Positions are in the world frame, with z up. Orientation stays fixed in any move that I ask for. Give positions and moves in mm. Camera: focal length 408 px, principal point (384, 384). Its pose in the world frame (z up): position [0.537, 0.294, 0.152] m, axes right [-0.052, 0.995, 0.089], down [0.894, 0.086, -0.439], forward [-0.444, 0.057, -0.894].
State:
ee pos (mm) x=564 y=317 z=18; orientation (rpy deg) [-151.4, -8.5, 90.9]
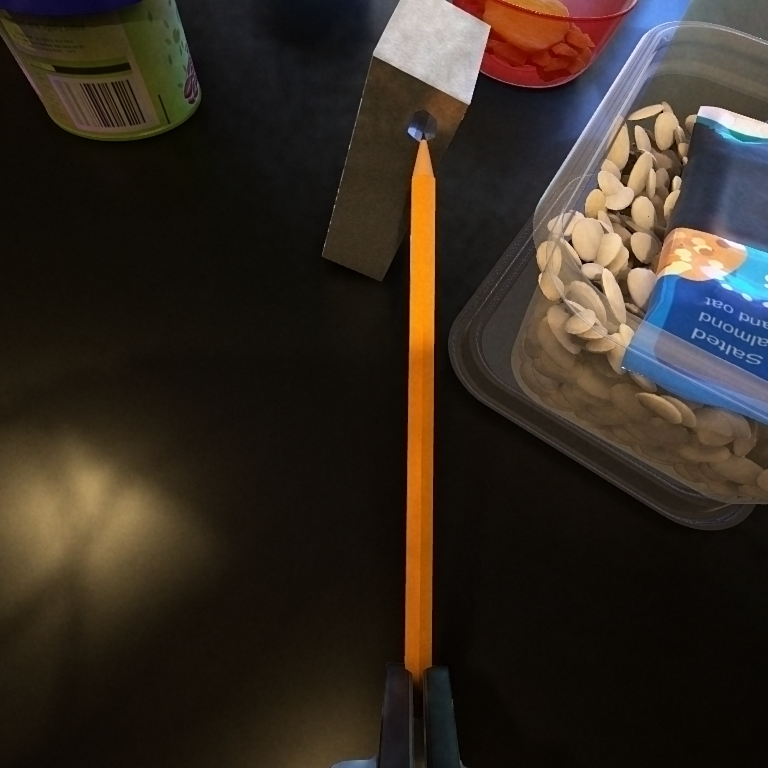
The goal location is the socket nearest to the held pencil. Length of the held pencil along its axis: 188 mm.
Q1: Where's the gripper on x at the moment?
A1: 564
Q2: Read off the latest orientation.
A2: [-151.4, -8.5, 90.9]
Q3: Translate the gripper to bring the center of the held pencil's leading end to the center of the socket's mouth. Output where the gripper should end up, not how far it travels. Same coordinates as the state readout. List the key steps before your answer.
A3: Now at x=564 y=317 z=18
Move by x=-3 y=-1 z=0
x: 564 - 3 = 561
y: 317 - 1 = 316
z: 18 + 0 = 18
Final answer: x=561 y=316 z=18
